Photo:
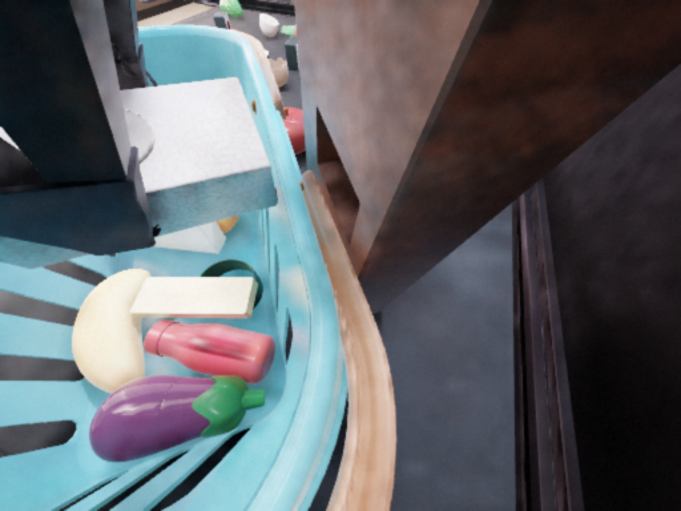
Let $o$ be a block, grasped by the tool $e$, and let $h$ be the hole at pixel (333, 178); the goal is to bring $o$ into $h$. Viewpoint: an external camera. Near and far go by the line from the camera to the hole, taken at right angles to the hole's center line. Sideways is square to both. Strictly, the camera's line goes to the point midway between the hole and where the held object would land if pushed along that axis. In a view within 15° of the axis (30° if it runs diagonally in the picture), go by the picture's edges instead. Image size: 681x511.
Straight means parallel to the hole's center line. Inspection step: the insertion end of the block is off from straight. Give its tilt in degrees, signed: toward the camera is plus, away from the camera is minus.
-4°
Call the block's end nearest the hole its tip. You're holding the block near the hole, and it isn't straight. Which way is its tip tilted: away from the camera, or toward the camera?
away
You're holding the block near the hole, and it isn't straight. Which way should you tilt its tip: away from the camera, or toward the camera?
toward
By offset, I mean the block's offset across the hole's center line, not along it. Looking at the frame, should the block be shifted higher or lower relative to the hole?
Lower
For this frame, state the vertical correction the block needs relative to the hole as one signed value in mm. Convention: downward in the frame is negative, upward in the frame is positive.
-13 mm
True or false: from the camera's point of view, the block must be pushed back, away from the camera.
False
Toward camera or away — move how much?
19 mm toward the camera.
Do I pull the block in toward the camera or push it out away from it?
Pull it in toward the camera, 19 mm.
